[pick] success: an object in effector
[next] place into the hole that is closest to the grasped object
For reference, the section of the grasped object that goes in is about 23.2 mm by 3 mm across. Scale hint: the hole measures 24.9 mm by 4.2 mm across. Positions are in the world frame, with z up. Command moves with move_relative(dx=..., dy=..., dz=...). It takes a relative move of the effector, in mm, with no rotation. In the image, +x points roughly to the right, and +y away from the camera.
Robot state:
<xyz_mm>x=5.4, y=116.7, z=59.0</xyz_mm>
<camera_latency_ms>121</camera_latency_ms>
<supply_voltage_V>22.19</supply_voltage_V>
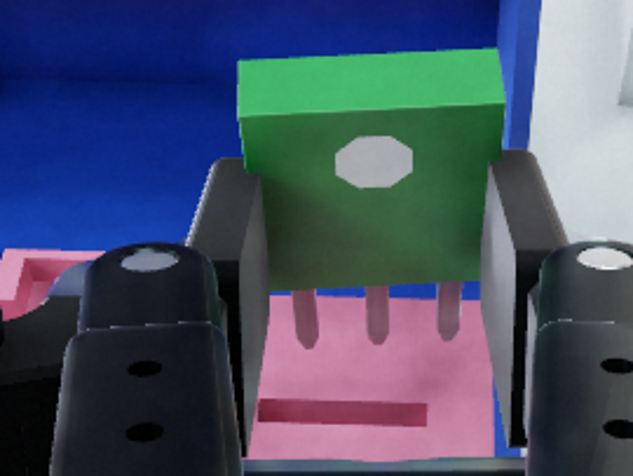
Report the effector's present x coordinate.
5.4 mm
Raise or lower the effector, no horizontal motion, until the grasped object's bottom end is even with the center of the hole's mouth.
move_relative(dx=0.0, dy=0.0, dz=-8.0)
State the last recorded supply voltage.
22.19 V
